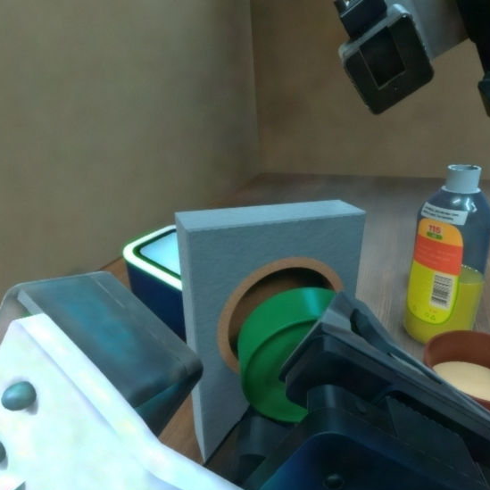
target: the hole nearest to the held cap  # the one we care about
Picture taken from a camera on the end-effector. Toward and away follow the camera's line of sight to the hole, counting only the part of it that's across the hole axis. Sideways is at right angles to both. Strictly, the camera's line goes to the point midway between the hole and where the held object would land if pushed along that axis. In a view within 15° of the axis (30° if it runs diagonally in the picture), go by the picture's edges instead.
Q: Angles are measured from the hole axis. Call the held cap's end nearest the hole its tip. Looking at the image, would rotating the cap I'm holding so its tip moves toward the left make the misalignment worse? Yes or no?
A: No

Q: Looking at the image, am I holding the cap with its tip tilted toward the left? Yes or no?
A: No

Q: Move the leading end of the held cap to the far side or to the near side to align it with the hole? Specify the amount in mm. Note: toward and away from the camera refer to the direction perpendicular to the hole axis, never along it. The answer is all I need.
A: 0.1 mm to the near side
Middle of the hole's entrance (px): (286, 322)
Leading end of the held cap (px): (302, 341)
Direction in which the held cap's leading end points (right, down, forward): [-0.17, -0.48, 0.86]
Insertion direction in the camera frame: [-0.44, -0.39, 0.81]

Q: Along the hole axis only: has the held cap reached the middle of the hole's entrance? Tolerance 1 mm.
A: No
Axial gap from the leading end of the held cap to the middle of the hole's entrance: 19.7 mm
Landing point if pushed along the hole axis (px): (286, 322)
